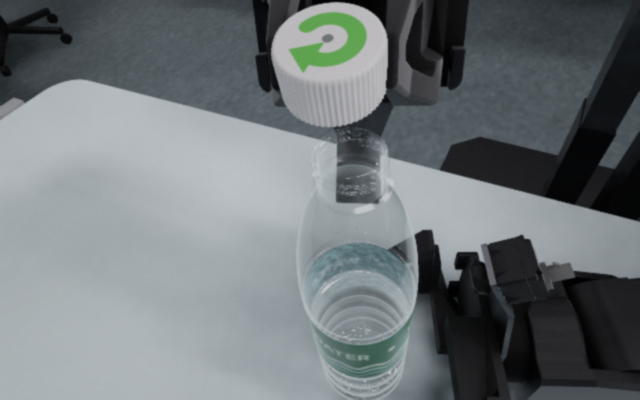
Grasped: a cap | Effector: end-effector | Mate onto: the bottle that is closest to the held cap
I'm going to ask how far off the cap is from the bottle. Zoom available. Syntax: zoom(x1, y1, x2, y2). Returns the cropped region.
zoom(240, 0, 490, 250)
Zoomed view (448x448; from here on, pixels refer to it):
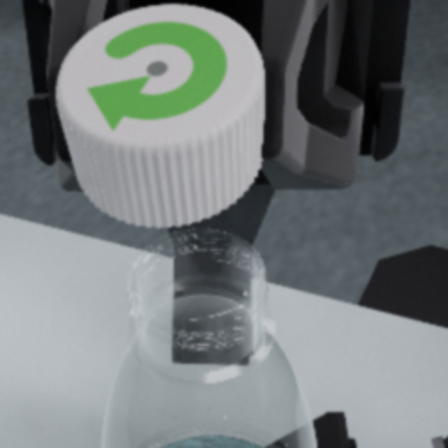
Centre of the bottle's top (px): [196, 271]
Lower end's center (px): [168, 152]
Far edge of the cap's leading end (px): [163, 85]
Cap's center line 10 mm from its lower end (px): [161, 106]
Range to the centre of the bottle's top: 14.7 cm
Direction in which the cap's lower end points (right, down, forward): [0.13, 0.46, 0.88]

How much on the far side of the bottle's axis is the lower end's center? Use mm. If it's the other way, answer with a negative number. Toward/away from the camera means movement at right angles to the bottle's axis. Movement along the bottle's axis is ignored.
-3.8

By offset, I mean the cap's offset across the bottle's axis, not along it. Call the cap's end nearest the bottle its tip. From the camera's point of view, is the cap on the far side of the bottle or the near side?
The near side

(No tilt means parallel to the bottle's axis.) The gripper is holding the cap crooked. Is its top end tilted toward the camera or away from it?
toward

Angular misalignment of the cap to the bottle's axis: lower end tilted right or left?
Right

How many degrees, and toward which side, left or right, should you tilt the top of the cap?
1.7 degrees, right

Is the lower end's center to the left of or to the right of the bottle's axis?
Left

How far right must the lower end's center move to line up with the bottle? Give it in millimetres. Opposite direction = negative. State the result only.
3.4
